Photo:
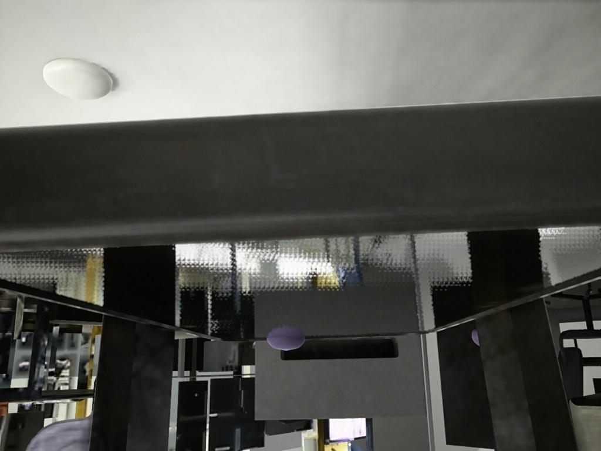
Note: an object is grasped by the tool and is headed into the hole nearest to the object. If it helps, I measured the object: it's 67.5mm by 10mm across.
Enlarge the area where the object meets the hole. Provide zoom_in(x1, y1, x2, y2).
zoom_in(150, 141, 460, 451)
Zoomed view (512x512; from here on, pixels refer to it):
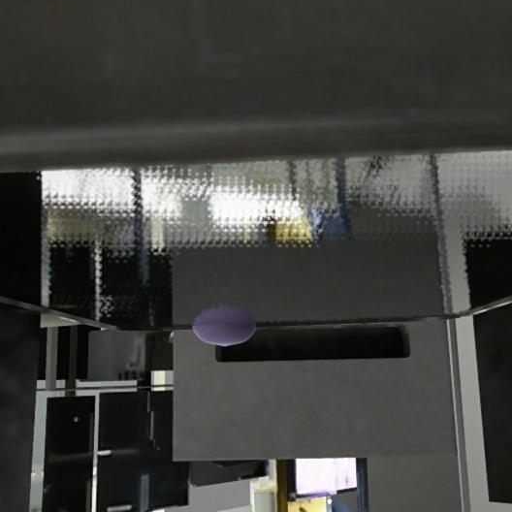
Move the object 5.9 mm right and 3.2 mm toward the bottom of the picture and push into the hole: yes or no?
Yes. It's already straight, so go ahead.
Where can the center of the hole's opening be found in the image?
[311, 342]
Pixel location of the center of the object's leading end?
[285, 301]
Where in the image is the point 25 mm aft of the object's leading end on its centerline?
[284, 289]
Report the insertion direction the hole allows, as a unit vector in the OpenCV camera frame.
[0.07, 0.26, 0.96]
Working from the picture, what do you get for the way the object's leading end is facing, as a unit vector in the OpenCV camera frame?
[0.05, 0.27, 0.96]
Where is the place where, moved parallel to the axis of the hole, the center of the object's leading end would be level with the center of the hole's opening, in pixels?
[295, 333]
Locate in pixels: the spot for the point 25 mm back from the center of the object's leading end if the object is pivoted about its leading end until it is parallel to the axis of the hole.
[282, 289]
